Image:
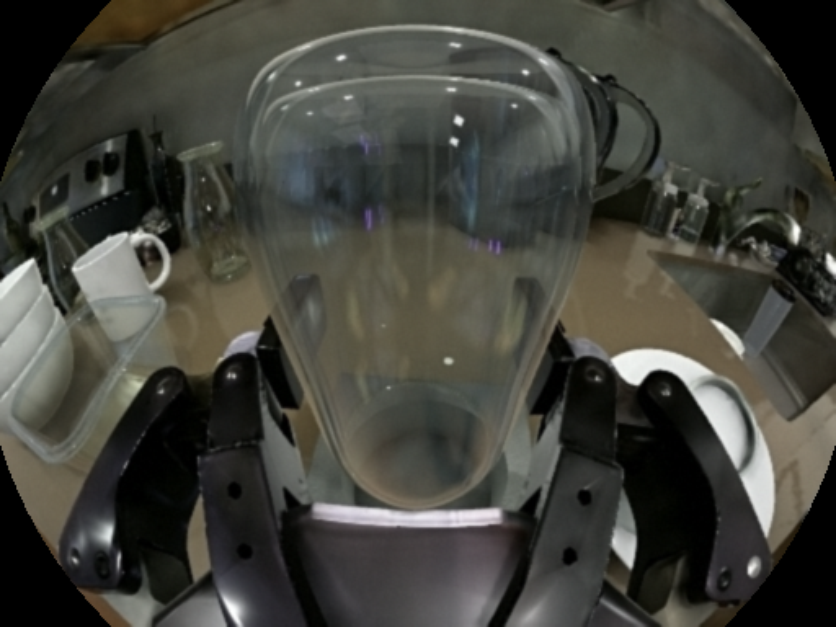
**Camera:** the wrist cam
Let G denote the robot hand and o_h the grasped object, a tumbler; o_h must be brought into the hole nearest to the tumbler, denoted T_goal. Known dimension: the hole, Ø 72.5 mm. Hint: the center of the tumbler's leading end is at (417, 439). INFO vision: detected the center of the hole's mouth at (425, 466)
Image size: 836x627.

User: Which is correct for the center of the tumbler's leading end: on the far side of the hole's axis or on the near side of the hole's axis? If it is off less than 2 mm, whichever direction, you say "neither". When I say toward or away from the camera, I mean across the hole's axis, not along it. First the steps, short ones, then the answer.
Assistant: Lower end at (417, 439), hole at (425, 466)
Gap along the axis ≈ 9.1 mm
Pushed straight in, it lands at (416, 448)
Its miss has a component of 18.1 px to the far side
Scale that way ≈ 2.01 px/mm
Offset = 18.1 / 2.01 = 9.0 mm
=> Far side

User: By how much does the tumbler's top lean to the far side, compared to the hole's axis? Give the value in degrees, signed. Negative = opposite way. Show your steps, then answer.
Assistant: If it were straight, the tumbler would be seen about 28° from end-on
It's seen about 27° from end-on
Its top leans 28 - 27 = 1° to the near side, so its lower end points to the far side
=> -1
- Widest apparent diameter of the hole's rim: 167 px
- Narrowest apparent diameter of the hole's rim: 147 px
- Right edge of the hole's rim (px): (507, 466)
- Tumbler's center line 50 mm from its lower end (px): (416, 360)
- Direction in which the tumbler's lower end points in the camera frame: [0.00, 0.78, 0.63]
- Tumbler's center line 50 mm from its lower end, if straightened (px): (418, 359)
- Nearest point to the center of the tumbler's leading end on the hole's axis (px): (425, 458)
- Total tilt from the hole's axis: 1 degree
